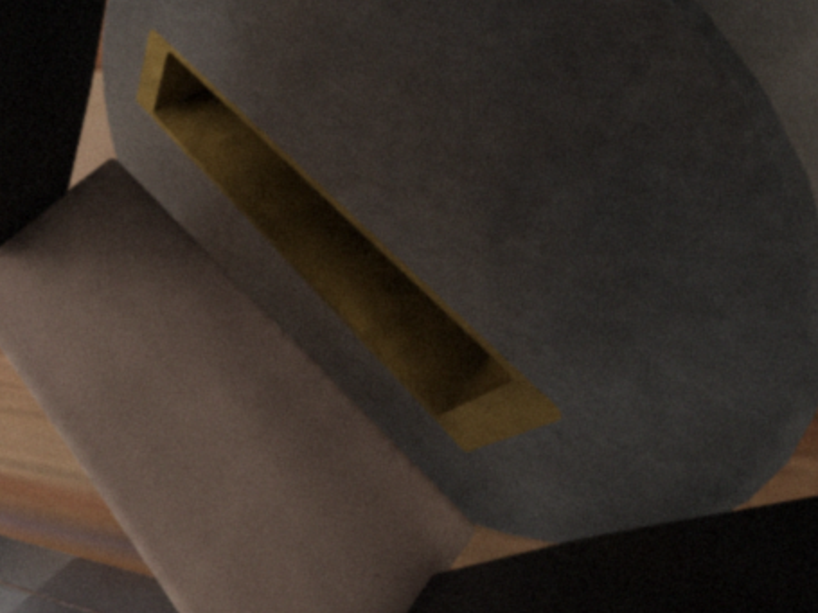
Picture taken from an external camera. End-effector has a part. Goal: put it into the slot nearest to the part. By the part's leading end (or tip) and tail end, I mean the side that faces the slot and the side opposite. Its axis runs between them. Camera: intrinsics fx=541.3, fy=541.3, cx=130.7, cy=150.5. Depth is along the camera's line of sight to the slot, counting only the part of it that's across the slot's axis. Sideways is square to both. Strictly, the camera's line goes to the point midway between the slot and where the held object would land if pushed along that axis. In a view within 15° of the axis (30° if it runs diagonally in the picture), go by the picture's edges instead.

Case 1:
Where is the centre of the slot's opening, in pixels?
(289, 213)
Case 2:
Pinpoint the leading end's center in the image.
(256, 319)
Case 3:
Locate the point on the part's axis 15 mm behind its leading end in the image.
(174, 399)
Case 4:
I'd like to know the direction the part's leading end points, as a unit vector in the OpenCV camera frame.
[0.76, -0.58, 0.29]
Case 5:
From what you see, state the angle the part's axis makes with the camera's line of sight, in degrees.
74.5
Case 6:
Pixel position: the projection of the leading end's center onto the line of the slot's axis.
(230, 253)
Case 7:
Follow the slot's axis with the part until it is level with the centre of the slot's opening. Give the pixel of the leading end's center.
(312, 276)
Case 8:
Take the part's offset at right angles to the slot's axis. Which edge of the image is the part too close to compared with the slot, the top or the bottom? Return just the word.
bottom
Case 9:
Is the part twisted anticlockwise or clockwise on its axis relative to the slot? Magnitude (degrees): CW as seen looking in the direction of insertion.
0.4° clockwise
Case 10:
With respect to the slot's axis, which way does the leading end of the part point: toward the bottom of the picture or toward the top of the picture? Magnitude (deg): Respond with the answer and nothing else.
6.5° up
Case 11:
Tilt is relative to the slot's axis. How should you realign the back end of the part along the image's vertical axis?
Tilt it up
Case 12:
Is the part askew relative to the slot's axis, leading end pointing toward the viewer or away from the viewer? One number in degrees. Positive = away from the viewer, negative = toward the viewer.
-13.1
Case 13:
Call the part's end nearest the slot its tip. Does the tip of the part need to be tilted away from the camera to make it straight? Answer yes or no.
yes
